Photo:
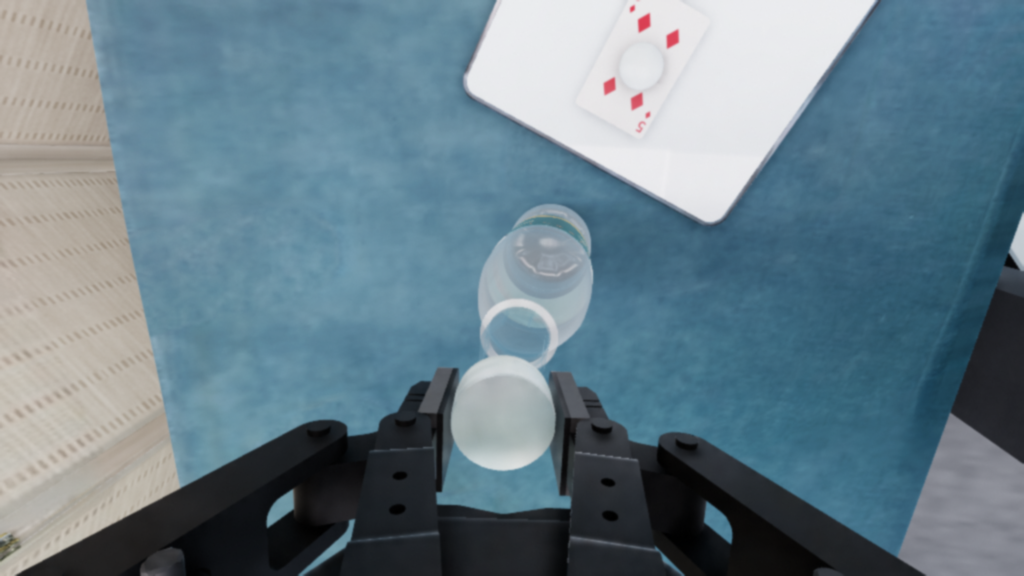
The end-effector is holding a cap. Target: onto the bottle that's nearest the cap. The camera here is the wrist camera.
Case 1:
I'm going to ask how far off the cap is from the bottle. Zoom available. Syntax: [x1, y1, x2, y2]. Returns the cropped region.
[410, 270, 600, 460]
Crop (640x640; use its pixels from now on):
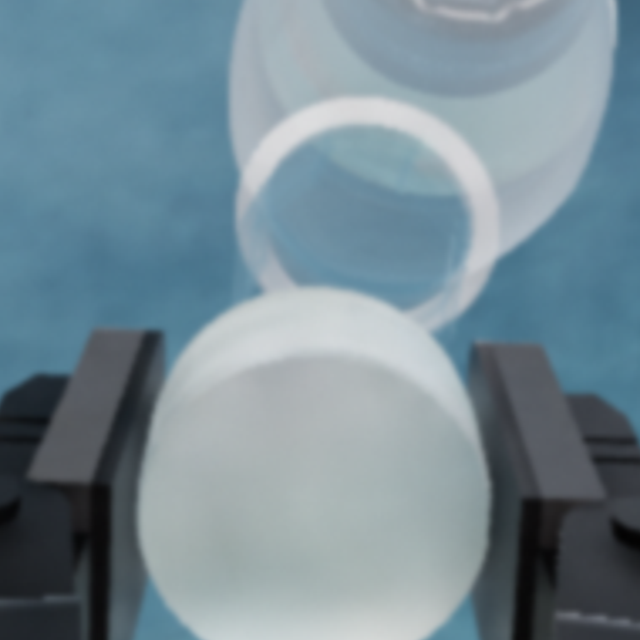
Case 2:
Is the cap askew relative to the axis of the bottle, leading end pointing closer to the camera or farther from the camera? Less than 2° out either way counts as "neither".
Farther
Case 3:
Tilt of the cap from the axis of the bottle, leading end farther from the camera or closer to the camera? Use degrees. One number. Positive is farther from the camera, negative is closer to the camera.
6
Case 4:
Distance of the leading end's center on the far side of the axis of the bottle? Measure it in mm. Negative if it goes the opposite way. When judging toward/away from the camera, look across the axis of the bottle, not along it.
8
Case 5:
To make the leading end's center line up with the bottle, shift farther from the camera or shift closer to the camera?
Closer
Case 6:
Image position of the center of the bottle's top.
(344, 284)
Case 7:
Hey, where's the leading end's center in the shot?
(313, 434)
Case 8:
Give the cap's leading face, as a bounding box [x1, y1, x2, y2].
[157, 286, 470, 575]
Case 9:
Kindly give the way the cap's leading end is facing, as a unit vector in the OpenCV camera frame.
[-0.02, -0.22, 0.98]
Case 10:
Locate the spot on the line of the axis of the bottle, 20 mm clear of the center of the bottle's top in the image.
(313, 372)
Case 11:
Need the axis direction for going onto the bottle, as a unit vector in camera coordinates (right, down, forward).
[0.15, -0.27, 0.95]
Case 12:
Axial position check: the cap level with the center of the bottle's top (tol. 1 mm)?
No
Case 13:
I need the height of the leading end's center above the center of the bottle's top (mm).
18 mm
